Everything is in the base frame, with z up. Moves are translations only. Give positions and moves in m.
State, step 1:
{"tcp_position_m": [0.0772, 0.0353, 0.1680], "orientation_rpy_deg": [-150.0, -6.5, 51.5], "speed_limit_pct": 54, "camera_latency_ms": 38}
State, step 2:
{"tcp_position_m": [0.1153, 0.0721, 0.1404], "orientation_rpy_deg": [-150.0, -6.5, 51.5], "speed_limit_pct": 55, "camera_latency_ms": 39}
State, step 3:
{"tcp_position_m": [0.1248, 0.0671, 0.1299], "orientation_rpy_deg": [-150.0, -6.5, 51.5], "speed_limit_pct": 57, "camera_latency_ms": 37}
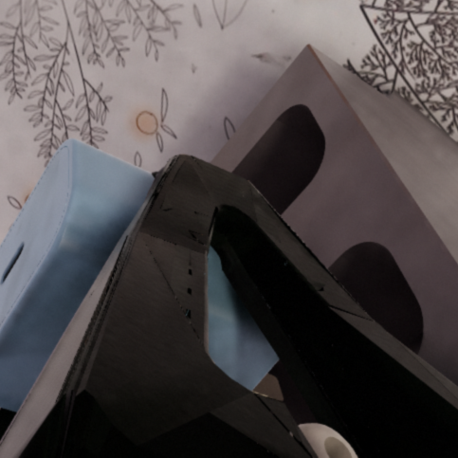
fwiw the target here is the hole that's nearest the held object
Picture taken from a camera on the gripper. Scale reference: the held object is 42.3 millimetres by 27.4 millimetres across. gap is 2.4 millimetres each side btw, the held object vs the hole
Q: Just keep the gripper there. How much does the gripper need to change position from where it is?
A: [0.0000, 0.0000, 0.0000]
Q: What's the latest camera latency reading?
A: 37 ms
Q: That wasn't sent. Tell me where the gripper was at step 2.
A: [0.1153, 0.0721, 0.1404]
